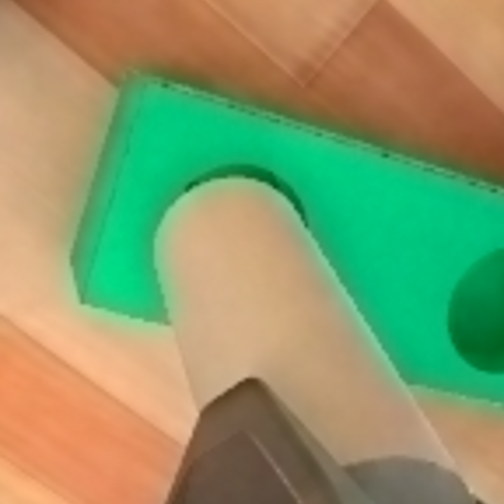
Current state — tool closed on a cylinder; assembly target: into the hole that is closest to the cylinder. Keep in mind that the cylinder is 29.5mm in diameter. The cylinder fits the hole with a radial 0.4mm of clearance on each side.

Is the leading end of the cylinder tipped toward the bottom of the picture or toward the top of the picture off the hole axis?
up
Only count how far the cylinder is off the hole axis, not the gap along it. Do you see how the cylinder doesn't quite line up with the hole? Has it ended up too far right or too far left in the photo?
It's ended up too far left.
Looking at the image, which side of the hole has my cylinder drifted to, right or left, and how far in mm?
Left, 4.0 mm
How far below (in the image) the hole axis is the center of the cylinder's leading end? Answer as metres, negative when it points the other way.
-0.0004
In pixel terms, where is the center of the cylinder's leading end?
(229, 248)
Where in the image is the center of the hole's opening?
(237, 236)
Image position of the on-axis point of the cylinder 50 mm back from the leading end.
(289, 383)
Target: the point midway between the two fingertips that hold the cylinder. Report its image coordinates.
(321, 435)
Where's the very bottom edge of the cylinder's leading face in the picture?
(228, 315)
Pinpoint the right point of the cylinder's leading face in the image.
(303, 244)
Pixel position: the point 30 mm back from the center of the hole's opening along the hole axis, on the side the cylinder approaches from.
(272, 272)
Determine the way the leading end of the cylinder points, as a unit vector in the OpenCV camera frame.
[-0.26, -0.37, 0.89]
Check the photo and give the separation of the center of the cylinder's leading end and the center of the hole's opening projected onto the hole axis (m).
0.0115 m
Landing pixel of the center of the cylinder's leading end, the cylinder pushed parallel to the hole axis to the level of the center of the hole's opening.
(218, 236)
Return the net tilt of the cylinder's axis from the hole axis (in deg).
12°
